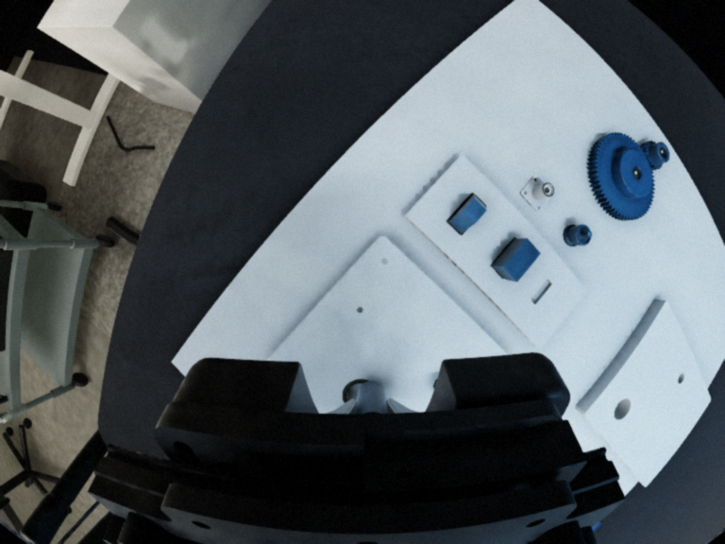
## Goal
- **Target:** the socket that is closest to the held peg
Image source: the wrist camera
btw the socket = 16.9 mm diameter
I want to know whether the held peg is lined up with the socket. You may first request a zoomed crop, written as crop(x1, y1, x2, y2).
crop(330, 340, 430, 440)
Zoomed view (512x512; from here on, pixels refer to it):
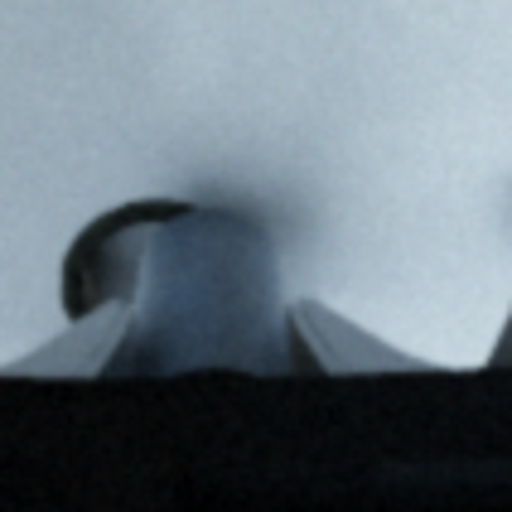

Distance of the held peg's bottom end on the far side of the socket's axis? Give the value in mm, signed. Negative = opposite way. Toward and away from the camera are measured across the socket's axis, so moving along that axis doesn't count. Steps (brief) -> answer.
Leading end at (211, 273), socket at (156, 289)
Gap along the axis ≈ 3.9 mm
Pushed straight in, it lands at (211, 259)
Its miss has a component of 31.7 px toward the camera
Scale that way ≈ 7.8 px/mm
Offset = 31.7 / 7.8 = 4.1 mm
=> -4.1

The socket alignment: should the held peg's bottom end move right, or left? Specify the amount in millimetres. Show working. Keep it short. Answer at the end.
Leading end at (211, 273), socket at (156, 289)
Gap along the axis ≈ 3.9 mm
Pushed straight in, it lands at (211, 259)
Its miss has a component of 53.6 px right
Scale that way ≈ 8.76 px/mm
Offset = 53.6 / 8.76 = 6.1 mm
=> Left, 6.1 mm

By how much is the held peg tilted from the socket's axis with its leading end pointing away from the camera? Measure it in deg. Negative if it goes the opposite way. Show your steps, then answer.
Leading end at (211, 273)
30 mm back along its center line: (212, 371)
If it were straight, that would be at (210, 399)
The difference has a component of 27.1 px toward the camera
At about 9.0 px/mm, that's 27.1 / 9.0 = 3.0 mm
Its tail end leans asin(3.0 / 30) = 6° that way, so its leading end points away from the camera
=> +6

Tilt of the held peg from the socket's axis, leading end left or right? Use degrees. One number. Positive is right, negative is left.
0

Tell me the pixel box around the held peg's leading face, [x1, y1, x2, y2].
[139, 206, 282, 338]

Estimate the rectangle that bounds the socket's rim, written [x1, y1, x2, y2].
[82, 222, 230, 353]

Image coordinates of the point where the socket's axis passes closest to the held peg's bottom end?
(155, 303)

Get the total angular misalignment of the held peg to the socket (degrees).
6 degrees

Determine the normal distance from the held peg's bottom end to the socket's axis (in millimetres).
7.3 mm
